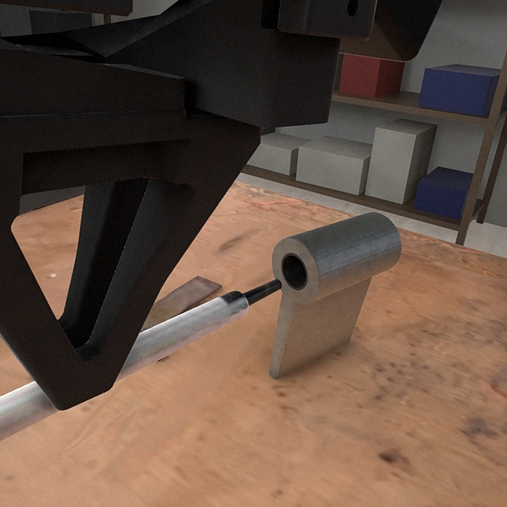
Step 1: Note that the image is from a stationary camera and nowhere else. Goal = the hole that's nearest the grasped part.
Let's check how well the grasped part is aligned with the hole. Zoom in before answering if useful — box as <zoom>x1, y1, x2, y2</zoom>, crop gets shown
<zoom>180, 200, 320, 340</zoom>
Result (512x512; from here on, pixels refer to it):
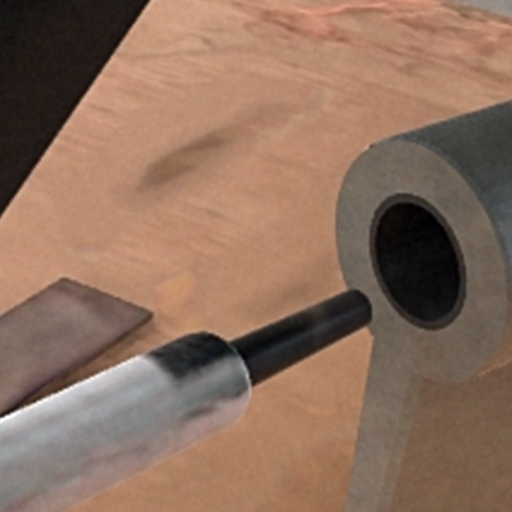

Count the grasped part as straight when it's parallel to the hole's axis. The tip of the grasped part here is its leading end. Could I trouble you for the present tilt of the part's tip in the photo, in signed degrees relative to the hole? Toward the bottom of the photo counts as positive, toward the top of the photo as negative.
-4°

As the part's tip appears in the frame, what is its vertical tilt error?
Tip tilted up

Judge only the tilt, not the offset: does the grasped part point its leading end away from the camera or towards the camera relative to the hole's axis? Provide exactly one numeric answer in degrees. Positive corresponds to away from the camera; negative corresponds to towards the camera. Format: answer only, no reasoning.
+3

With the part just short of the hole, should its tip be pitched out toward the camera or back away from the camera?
Out toward the camera

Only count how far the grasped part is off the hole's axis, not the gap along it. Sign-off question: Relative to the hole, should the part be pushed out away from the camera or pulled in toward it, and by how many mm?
In toward the camera, 1.8 mm
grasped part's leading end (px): x=361, y=305
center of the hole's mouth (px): x=416, y=262
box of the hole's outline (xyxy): [375, 202, 460, 321]

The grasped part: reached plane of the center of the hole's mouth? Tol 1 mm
no
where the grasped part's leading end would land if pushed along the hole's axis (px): x=413, y=286
